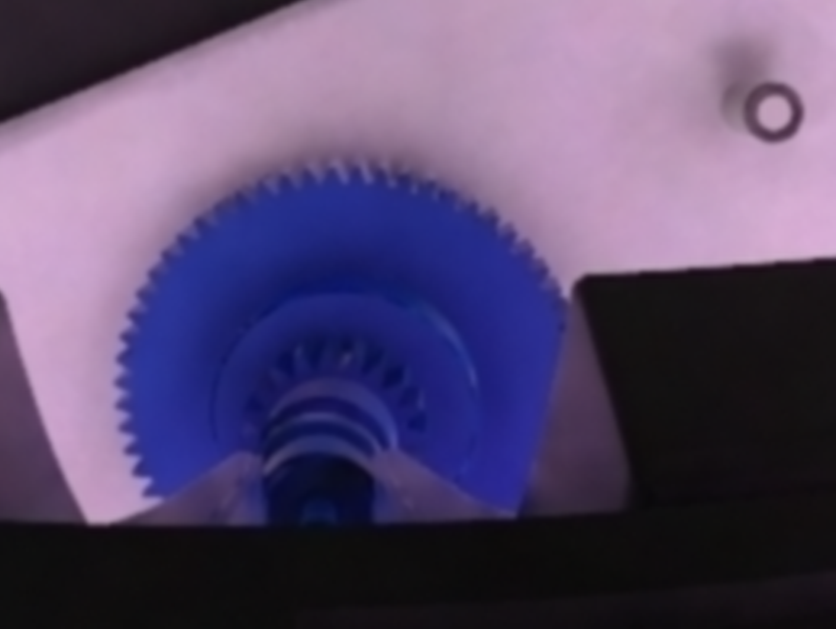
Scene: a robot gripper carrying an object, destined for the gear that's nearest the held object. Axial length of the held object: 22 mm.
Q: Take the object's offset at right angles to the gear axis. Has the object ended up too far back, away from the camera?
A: Yes

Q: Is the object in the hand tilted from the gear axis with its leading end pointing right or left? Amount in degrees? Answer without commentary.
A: 5 degrees left

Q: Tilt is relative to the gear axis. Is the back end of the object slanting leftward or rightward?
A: It slants rightward.
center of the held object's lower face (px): (320, 473)
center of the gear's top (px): (323, 462)
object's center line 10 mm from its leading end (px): (319, 500)
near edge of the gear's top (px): (344, 400)
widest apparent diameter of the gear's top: 138 px
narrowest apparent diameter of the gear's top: 128 px
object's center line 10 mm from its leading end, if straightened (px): (311, 499)
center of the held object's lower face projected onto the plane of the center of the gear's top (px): (321, 470)
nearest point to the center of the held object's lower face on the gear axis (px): (322, 466)
